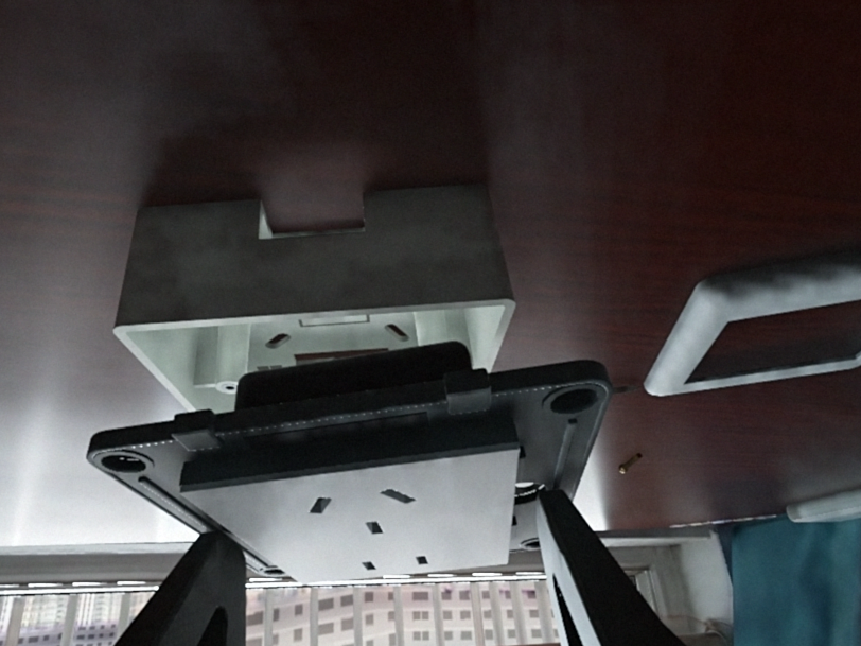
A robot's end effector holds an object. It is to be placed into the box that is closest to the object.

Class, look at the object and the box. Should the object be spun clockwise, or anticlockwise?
clockwise
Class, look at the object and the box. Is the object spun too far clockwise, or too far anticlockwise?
anticlockwise
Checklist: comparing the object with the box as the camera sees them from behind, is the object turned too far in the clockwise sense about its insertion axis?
No
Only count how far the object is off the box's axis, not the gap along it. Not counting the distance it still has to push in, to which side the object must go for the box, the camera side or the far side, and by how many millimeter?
To the far side, 25.9 mm.
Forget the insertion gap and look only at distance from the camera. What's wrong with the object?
Too close to the camera.
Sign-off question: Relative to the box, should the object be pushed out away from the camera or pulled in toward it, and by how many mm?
Out away from the camera, 25.9 mm
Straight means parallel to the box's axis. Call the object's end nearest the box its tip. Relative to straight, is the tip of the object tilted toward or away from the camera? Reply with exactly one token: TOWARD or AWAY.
AWAY
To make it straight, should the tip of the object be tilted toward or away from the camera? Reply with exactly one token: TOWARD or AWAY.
TOWARD
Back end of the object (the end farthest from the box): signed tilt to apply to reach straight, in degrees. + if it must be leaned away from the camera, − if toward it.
9°
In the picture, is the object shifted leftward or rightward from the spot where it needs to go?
It's shifted rightward.
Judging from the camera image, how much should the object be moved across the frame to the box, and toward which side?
9.7 mm toward the left
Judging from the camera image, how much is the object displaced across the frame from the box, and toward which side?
9.7 mm toward the right
